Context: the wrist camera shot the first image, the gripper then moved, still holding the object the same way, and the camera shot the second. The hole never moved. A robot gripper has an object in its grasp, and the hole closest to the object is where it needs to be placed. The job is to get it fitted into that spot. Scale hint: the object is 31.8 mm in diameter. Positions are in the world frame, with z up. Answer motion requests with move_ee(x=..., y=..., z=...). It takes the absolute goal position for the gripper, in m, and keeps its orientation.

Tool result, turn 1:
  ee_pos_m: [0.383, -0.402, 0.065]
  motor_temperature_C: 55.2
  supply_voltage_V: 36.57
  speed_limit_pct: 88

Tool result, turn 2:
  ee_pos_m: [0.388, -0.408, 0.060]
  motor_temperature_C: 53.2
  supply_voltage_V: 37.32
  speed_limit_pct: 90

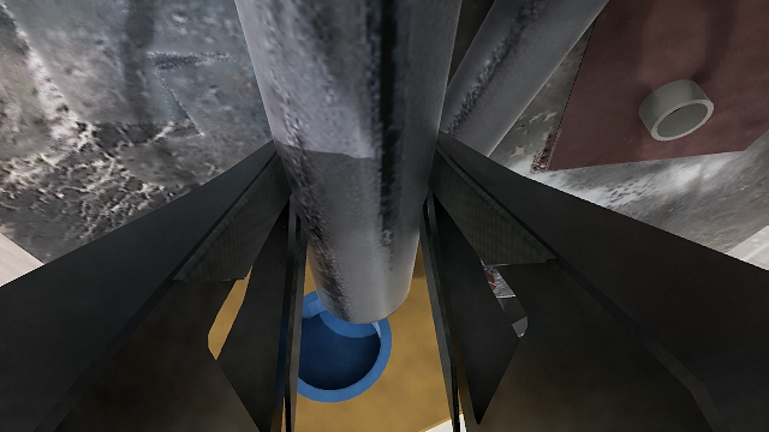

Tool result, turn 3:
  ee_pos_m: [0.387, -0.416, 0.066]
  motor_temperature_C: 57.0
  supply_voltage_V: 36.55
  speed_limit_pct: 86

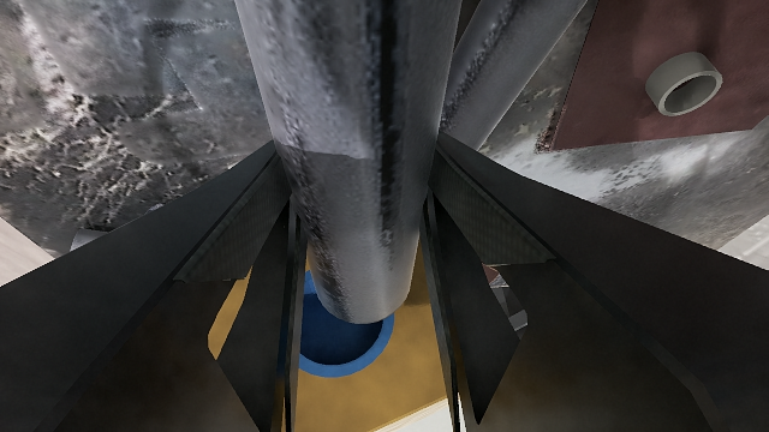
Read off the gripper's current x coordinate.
0.387 m
